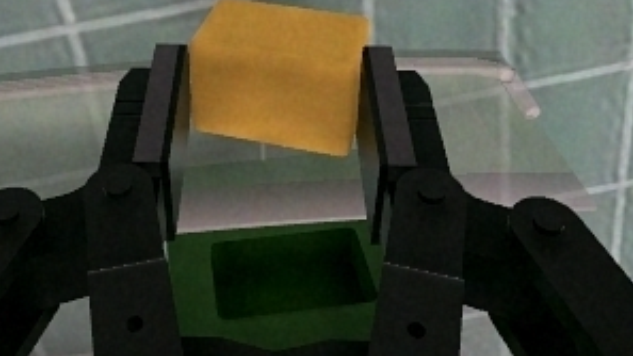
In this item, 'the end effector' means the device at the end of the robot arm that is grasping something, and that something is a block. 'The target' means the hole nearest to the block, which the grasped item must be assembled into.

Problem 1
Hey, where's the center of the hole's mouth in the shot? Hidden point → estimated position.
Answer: [290, 270]
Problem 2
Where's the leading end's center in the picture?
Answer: [280, 117]
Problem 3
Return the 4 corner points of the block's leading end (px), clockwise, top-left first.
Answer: [221, 78], [364, 102], [348, 161], [190, 132]
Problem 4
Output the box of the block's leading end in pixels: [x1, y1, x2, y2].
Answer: [190, 78, 364, 161]
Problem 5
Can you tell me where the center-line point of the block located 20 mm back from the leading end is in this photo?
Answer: [281, 43]
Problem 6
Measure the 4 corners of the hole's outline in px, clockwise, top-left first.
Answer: [208, 243], [354, 226], [379, 300], [218, 320]
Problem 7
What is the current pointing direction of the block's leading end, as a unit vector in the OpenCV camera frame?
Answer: [0.01, 0.89, 0.46]
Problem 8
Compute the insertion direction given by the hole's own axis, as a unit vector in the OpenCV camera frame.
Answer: [0.03, 0.88, 0.47]
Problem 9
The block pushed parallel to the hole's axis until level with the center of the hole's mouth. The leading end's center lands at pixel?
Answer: [281, 230]
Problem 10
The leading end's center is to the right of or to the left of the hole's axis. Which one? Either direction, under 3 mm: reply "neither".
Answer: neither
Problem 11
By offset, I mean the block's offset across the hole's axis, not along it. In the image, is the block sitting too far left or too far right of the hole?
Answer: Left
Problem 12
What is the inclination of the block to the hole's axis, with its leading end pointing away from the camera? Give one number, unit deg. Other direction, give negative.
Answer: -1
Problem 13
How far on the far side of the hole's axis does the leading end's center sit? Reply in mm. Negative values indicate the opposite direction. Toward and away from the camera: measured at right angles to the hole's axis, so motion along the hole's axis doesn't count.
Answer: 13
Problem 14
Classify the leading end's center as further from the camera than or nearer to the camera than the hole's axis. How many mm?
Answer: further, 13 mm
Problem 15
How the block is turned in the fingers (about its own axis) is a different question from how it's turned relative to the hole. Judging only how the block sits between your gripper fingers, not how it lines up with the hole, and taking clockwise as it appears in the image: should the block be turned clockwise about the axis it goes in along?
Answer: No
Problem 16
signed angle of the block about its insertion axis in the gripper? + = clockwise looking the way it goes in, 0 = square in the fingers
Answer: +15°
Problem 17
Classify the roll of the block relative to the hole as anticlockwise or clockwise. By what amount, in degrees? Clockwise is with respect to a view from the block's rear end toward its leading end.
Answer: clockwise, 24 degrees
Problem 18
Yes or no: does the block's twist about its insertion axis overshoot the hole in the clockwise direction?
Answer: Yes
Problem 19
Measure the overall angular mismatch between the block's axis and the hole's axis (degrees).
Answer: 1 degree
